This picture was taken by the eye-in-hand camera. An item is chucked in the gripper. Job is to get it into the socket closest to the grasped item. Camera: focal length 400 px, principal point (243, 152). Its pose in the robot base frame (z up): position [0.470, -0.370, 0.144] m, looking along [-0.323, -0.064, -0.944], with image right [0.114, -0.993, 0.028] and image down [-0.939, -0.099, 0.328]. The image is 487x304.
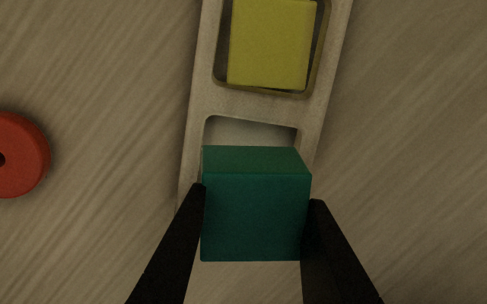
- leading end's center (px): (246, 185)
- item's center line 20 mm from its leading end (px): (253, 212)
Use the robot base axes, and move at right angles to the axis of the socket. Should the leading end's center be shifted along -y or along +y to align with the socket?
-y
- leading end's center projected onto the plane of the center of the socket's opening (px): (245, 166)
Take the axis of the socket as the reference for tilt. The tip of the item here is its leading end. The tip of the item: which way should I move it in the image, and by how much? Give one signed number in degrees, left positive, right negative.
-4°
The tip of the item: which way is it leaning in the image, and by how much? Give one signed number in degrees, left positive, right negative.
4°
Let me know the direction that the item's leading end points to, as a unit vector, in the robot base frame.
[0.03, 0.07, -1.00]
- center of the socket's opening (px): (246, 166)
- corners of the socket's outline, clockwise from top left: (205, 113), (304, 129), (284, 215), (192, 201)
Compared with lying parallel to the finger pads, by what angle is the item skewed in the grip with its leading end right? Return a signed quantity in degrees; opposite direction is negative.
0
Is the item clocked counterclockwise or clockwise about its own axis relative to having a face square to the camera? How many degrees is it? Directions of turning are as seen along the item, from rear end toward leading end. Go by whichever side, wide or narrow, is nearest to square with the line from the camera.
clockwise, 15 deg
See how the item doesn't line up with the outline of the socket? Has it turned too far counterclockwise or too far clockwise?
counterclockwise
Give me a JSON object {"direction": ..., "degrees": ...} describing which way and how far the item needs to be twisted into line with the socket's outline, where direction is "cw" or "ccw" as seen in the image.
{"direction": "cw", "degrees": 7}
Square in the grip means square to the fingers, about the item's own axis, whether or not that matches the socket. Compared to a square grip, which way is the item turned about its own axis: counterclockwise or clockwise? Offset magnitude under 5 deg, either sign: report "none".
counterclockwise
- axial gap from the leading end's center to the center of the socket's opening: 19 mm
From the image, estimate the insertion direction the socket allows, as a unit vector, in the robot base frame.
[0.00, 0.00, -1.00]
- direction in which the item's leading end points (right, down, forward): [-0.09, -0.36, 0.93]
